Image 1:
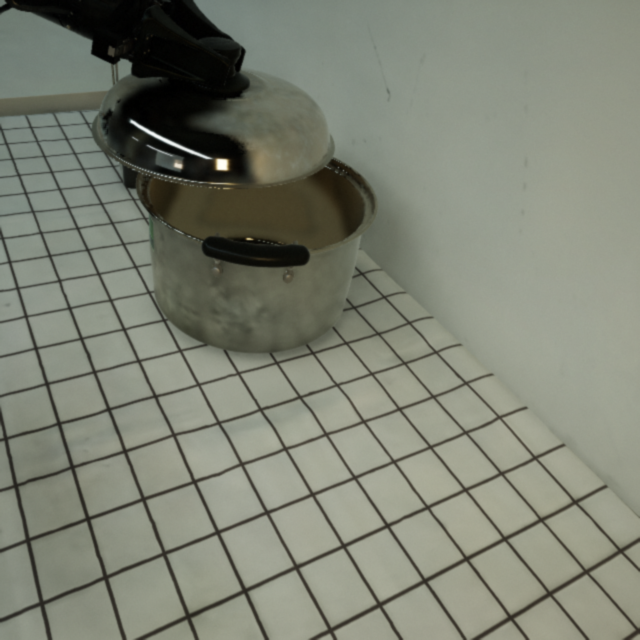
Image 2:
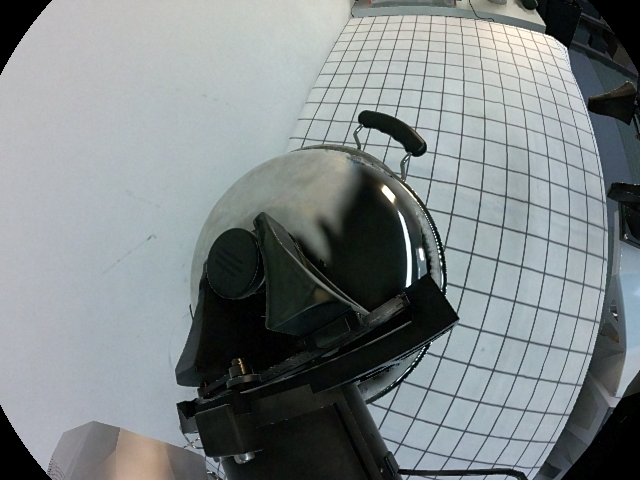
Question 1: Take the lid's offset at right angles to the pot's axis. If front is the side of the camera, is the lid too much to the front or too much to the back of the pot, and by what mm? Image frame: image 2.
Too much to the front, 34 mm.
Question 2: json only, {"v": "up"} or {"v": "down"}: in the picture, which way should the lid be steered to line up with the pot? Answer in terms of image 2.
{"v": "up"}
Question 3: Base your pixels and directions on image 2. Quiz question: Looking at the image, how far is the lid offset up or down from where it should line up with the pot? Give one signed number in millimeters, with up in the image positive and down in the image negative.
-29 mm
